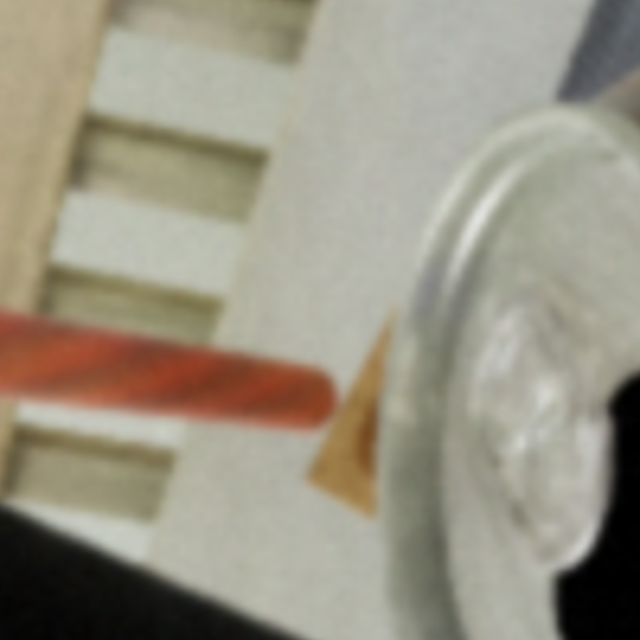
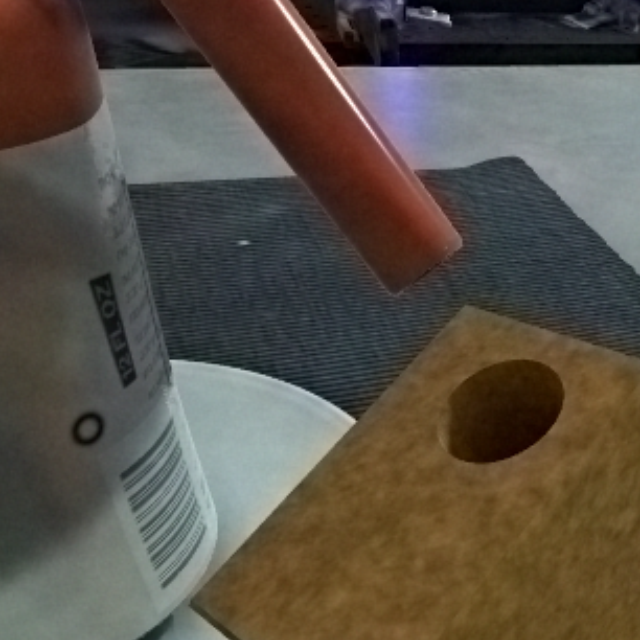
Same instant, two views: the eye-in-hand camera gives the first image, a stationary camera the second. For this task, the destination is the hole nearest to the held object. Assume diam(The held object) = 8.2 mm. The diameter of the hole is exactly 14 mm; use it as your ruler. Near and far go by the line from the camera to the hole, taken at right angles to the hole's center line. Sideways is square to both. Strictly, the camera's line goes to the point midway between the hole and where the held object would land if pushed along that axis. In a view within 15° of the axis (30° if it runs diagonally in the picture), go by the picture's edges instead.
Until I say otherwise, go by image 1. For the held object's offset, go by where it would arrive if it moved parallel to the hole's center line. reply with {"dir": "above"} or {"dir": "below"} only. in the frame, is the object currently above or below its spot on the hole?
{"dir": "below"}
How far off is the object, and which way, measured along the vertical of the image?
2 mm toward the bottom
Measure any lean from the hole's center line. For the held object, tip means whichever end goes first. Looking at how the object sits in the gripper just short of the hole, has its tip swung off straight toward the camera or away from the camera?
Its tip has swung 33° away from the camera.
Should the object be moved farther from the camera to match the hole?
Yes
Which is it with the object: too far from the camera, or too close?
Too close to the camera, 2 mm.
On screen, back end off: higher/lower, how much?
Lower, 7°
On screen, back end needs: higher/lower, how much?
Higher, 7°
